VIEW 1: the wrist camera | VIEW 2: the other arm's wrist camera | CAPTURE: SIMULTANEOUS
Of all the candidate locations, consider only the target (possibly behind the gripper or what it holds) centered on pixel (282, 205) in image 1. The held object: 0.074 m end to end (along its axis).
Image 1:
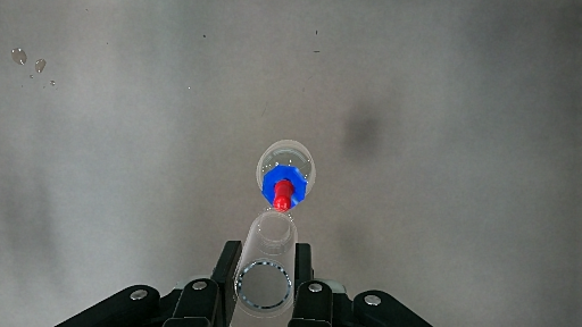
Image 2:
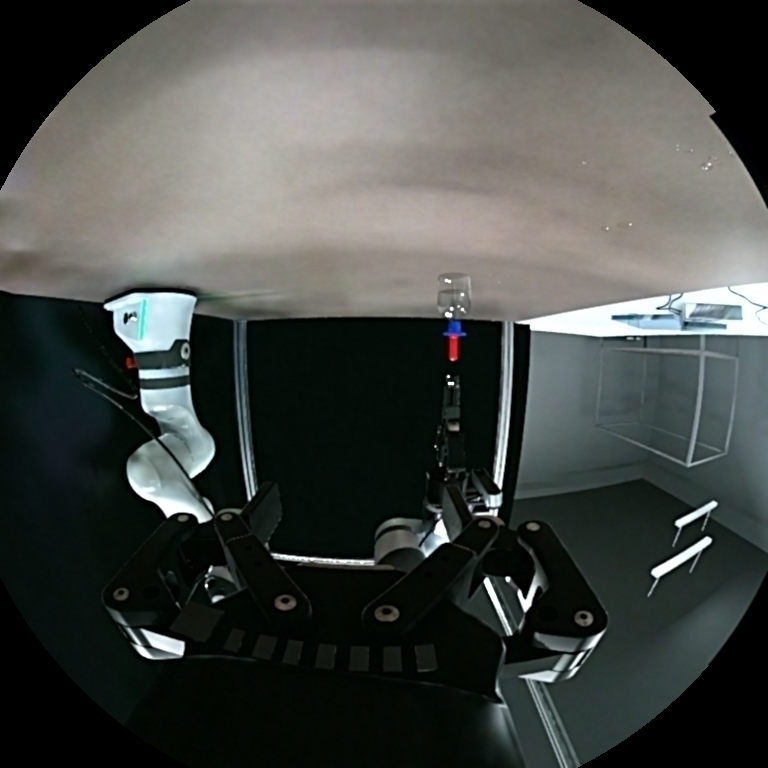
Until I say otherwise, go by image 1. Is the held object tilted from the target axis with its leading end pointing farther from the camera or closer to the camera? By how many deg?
0°
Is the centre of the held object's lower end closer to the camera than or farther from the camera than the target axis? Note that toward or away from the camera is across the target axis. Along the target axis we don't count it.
farther
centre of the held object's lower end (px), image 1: (275, 222)
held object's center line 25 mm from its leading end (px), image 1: (272, 239)
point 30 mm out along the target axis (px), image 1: (279, 221)
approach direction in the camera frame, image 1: [0.02, -0.20, 0.98]
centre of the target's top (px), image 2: (453, 360)
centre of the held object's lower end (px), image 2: (452, 376)
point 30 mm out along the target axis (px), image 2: (452, 377)
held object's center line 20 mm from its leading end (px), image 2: (452, 387)
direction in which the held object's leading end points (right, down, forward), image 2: [0.01, -0.99, -0.11]
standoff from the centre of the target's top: 27.2 mm
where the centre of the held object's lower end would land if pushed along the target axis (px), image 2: (452, 360)
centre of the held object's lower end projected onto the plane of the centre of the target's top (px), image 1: (278, 207)
